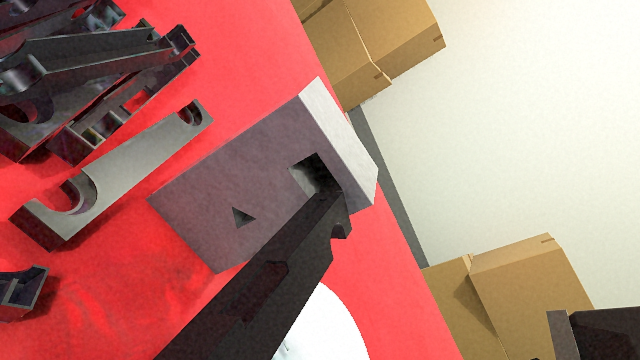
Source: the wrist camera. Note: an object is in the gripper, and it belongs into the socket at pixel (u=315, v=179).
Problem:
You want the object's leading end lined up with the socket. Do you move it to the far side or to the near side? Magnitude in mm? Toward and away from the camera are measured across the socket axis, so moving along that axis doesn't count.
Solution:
15.4 mm to the near side

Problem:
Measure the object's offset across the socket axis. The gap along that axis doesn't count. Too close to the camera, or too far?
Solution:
Too far.

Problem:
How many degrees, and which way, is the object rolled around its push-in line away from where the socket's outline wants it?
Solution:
19° clockwise.

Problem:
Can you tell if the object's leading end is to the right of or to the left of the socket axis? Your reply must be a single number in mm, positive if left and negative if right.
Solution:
-19.8

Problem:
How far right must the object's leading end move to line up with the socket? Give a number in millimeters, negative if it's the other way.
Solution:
-19.8
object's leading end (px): (333, 211)
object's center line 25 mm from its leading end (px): (319, 229)
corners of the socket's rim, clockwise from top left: (287, 168), (316, 152), (343, 190), (313, 204)
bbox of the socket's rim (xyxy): [287, 152, 343, 204]
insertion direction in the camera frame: [0.21, -0.47, 0.86]
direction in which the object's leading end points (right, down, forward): [0.40, -0.39, 0.83]
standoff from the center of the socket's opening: 4.8 mm
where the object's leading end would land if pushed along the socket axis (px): (334, 207)
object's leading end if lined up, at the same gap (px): (313, 182)
